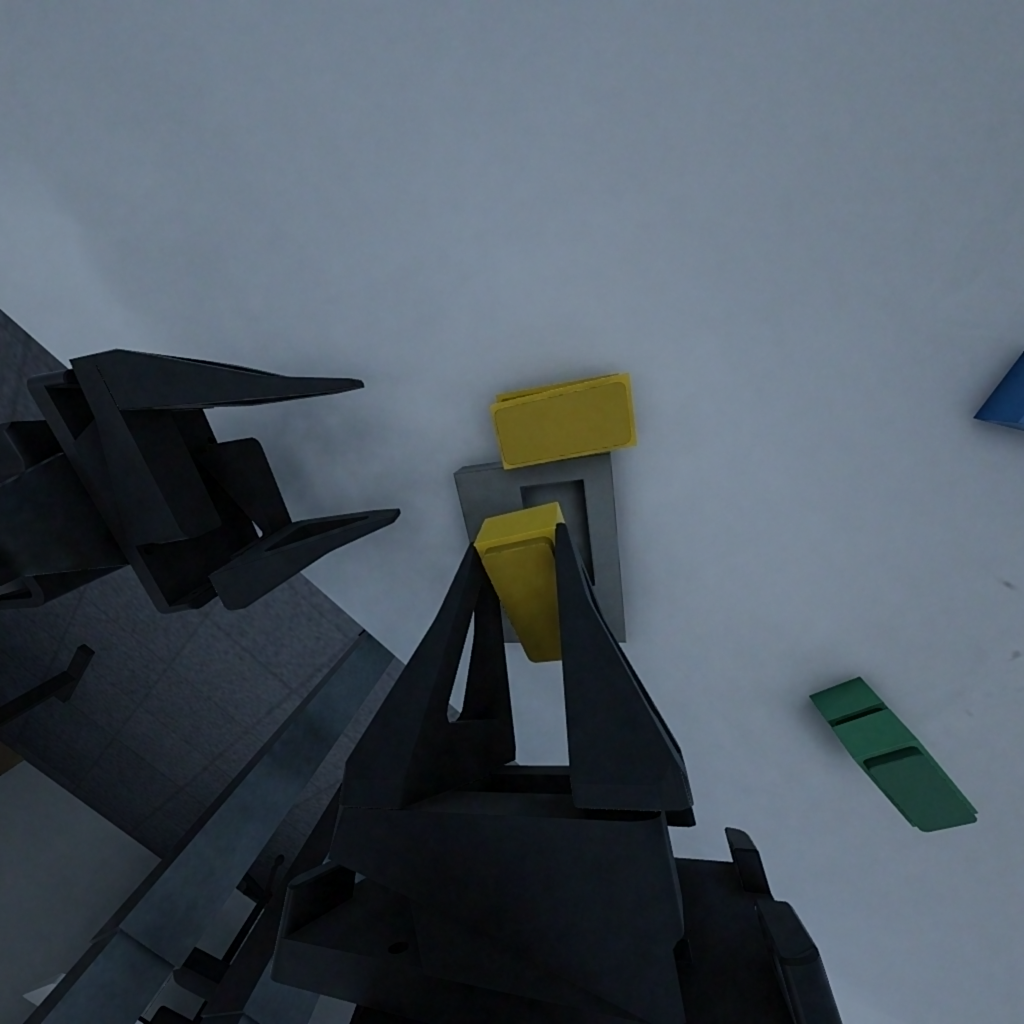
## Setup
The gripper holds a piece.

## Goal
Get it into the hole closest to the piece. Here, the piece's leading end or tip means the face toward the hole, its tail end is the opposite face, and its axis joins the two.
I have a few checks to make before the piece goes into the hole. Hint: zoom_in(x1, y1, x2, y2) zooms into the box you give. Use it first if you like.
zoom_in(380, 280, 740, 640)
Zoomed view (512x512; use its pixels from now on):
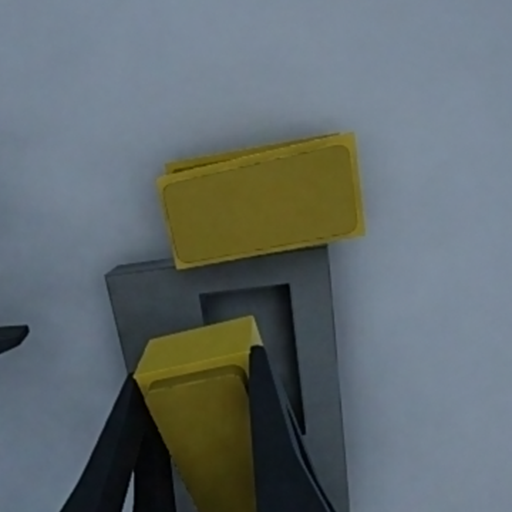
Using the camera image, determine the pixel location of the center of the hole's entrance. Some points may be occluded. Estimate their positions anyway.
(254, 366)
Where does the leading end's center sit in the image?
(232, 414)
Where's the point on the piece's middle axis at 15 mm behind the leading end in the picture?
(228, 447)
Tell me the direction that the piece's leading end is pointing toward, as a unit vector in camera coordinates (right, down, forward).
[0.16, -0.49, 0.86]
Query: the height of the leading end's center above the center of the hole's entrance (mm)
55.5
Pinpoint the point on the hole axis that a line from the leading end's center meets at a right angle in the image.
(241, 440)
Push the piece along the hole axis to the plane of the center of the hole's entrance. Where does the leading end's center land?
(247, 346)
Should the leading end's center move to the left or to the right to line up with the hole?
right
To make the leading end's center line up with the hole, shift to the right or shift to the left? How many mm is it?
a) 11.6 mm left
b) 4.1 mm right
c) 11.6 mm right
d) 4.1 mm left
b
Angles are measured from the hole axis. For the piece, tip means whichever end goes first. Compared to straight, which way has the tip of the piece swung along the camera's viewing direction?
Toward the camera
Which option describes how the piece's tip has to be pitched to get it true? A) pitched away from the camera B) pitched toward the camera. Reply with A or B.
A
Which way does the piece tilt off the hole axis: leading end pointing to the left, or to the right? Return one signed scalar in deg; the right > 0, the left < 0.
-3
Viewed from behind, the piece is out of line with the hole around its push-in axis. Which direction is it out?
Counterclockwise
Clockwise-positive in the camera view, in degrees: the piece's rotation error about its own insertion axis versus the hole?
-8°
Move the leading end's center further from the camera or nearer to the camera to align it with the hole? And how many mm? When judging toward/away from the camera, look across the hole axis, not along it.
8.6 mm further
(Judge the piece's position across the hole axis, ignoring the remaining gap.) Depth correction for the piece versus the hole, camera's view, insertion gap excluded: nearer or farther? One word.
farther
